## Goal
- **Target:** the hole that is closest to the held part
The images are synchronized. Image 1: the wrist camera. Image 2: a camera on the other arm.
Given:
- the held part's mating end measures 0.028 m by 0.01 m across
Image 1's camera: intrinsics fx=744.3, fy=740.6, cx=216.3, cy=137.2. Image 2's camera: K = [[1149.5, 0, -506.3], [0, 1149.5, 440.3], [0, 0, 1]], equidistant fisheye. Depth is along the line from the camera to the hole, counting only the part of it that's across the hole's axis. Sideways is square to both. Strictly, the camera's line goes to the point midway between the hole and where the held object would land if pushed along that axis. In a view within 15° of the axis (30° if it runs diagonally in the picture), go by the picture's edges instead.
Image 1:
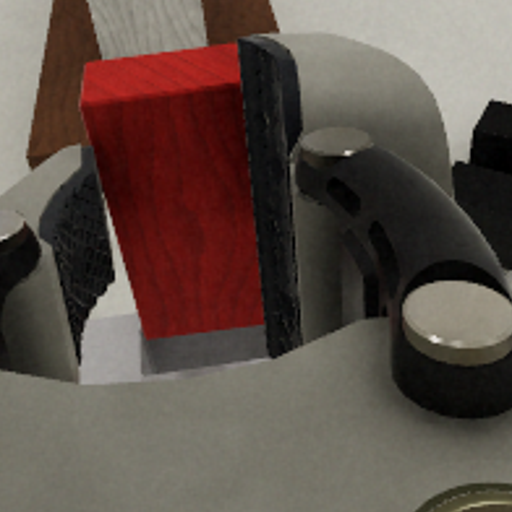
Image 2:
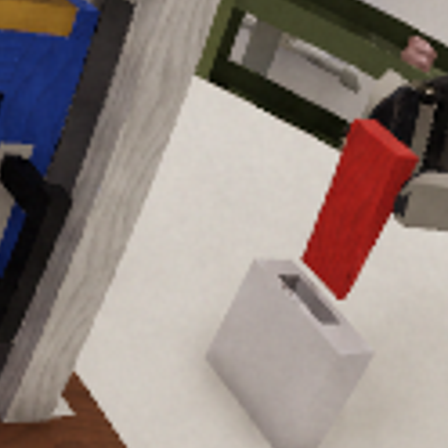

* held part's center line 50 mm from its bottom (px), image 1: (175,153)
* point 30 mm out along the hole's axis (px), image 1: (190,254)
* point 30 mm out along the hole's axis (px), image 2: (340,239)
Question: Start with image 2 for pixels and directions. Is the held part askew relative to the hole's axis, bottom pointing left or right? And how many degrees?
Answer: right, 1 degree
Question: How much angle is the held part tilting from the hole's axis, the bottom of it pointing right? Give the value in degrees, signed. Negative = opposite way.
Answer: 1
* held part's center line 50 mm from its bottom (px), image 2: (369,176)
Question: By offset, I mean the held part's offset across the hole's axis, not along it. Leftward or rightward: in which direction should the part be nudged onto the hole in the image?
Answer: Leftward
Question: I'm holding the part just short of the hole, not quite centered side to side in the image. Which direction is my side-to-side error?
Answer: Rightward.
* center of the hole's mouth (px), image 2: (309,299)
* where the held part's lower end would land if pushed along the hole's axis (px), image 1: (211,349)
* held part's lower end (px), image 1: (206,325)
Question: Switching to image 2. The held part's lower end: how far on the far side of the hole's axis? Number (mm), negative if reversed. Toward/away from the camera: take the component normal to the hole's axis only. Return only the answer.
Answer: 2.6
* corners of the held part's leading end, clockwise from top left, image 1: (145,323), (266,308), (269,326), (145,342)
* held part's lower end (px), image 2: (322,280)
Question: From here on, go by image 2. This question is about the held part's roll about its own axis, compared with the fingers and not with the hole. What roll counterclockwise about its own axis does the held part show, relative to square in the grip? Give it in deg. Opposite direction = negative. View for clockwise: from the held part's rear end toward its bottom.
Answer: -1
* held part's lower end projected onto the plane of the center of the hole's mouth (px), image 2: (312,298)
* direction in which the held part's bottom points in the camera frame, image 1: [0.11, 0.80, 0.60]
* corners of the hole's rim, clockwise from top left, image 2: (277,274), (298,275), (342,324), (321,324)
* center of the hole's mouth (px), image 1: (207,340)
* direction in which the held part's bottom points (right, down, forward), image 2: [-0.02, 0.73, 0.69]
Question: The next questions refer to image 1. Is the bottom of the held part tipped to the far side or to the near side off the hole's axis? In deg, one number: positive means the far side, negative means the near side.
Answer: -1
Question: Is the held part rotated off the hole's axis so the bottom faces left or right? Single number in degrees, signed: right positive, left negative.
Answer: -1
